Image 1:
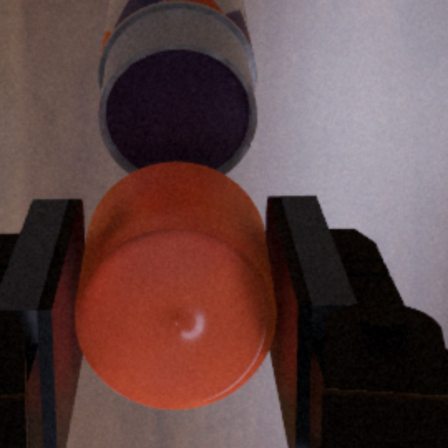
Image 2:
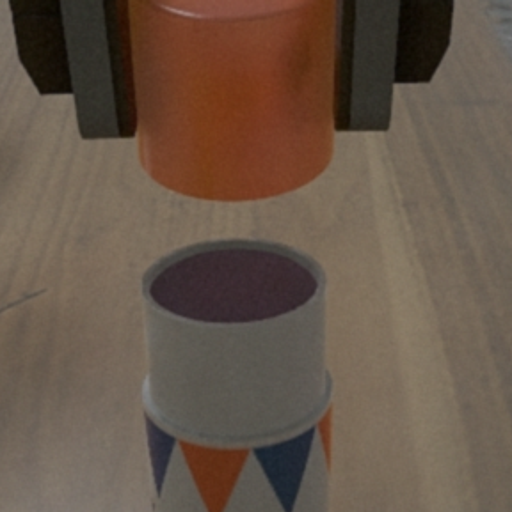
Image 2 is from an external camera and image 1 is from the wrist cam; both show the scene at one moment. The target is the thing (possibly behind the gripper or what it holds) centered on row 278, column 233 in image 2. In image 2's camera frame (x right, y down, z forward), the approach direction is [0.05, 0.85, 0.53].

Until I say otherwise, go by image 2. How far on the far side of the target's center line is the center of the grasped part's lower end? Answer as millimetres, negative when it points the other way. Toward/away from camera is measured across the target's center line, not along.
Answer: 16
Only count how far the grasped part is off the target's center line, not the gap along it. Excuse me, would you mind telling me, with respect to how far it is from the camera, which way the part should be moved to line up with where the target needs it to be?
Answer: Nearer the camera
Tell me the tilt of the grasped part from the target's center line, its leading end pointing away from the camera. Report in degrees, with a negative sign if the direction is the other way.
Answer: 8
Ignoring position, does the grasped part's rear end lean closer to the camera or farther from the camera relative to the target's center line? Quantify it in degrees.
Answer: Closer, 8°
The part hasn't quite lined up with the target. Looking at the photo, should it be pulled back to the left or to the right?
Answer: It should be pulled back to the left.
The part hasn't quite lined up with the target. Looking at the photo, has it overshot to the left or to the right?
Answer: It has overshot to the right.
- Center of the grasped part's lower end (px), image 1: (176, 247)
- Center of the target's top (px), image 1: (178, 118)
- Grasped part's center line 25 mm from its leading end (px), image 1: (175, 322)
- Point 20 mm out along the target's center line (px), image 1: (178, 177)
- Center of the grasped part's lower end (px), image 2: (235, 149)
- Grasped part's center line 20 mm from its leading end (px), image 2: (232, 12)
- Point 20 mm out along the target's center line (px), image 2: (228, 137)
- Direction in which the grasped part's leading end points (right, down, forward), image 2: [0.05, 0.76, 0.65]
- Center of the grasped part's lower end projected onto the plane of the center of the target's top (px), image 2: (238, 226)
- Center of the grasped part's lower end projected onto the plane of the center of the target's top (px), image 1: (176, 208)
